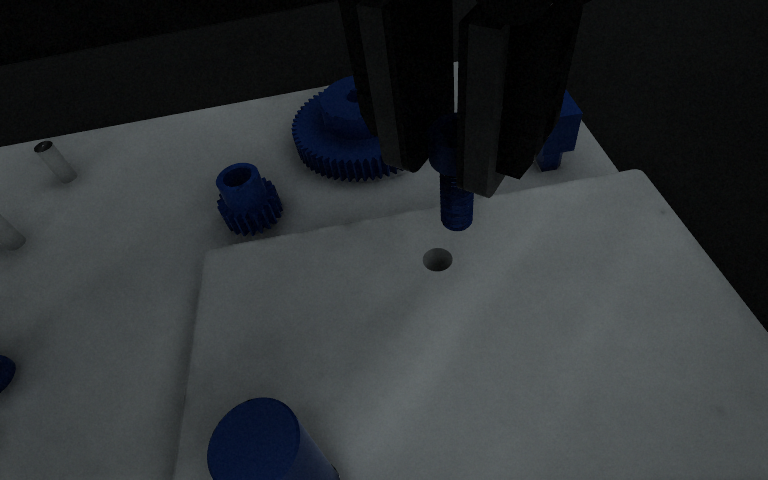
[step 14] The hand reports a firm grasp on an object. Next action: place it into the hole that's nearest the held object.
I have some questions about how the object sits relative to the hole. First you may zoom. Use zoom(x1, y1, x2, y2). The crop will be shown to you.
zoom(360, 130, 580, 350)
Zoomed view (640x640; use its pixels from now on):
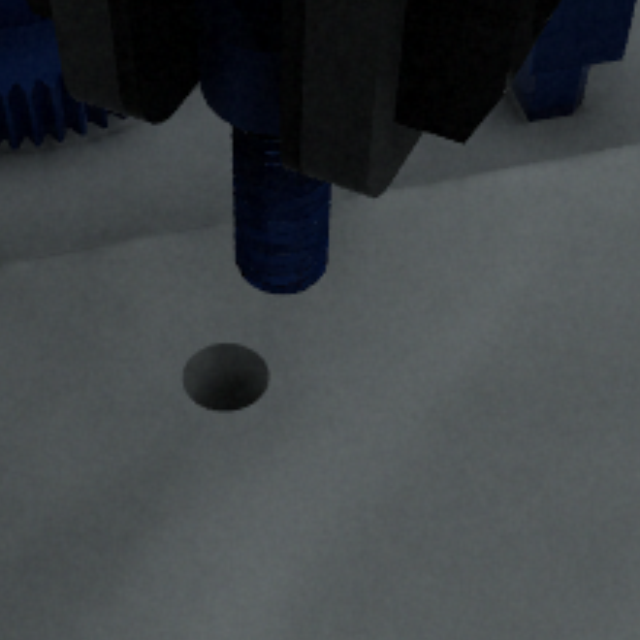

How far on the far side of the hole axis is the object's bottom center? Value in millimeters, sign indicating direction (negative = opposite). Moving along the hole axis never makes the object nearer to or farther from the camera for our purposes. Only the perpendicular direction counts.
-5.9

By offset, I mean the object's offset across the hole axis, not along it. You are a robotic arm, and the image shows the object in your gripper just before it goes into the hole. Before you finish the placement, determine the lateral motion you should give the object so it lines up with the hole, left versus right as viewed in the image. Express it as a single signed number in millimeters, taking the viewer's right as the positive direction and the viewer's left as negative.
-5.7 mm

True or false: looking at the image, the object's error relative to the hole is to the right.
True
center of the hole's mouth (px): (225, 375)
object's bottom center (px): (281, 260)
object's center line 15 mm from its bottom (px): (279, 135)
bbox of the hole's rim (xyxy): [182, 343, 268, 410]
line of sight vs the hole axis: 38 deg
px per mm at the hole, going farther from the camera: 7.4
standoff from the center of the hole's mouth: 24.0 mm
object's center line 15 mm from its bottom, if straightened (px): (280, 135)
